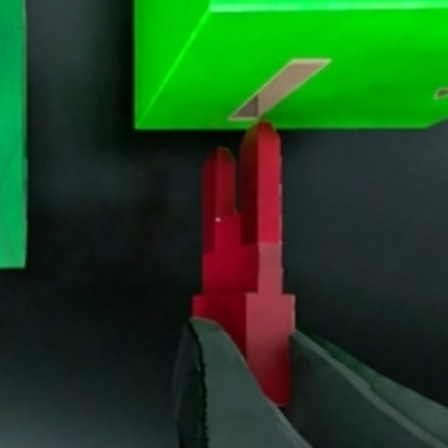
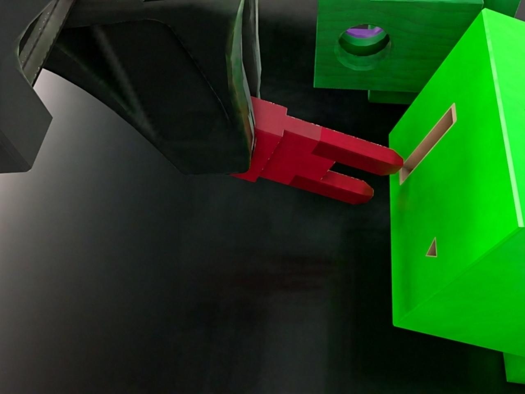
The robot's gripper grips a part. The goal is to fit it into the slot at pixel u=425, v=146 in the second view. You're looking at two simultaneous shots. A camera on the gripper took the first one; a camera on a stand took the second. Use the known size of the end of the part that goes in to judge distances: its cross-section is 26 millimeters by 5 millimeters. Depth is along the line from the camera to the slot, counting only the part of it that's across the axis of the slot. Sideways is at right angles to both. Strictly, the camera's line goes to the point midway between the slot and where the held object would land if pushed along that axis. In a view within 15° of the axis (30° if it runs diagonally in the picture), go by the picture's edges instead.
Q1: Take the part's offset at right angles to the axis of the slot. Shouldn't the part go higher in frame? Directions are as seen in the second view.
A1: Yes
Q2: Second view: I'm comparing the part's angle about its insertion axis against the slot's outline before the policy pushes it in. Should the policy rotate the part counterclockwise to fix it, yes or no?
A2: Yes.
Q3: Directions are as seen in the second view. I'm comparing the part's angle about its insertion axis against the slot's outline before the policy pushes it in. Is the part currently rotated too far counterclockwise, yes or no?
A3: No.
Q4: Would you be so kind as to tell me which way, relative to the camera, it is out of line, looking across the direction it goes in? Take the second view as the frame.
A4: Away from the camera
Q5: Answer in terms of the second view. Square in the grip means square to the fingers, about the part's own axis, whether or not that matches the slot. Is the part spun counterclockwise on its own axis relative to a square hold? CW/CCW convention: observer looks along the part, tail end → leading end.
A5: No
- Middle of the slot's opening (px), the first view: [271, 93]
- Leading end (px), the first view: [237, 138]
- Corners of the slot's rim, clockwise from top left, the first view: [230, 117], [290, 63], [325, 63], [257, 117]
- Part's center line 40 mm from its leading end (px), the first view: [238, 313]
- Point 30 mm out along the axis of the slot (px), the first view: [274, 247]
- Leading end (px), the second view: [384, 182]
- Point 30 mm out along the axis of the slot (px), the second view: [323, 115]
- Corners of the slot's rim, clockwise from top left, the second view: [451, 106], [453, 123], [402, 182], [401, 166]
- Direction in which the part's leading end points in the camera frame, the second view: [0.94, 0.27, 0.18]
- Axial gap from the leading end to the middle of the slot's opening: 3.1 mm
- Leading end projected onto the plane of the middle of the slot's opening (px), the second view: [394, 184]
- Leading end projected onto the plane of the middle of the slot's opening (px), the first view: [237, 124]
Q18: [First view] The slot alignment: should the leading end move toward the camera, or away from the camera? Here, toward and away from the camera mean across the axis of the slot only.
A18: Toward
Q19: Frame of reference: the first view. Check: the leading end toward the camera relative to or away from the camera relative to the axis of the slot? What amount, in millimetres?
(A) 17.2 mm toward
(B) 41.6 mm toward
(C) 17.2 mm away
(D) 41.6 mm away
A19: C
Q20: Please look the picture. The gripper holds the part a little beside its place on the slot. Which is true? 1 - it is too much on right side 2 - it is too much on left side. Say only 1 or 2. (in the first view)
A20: 2
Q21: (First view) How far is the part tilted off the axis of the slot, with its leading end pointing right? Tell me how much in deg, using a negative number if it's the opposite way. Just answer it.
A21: +0.3
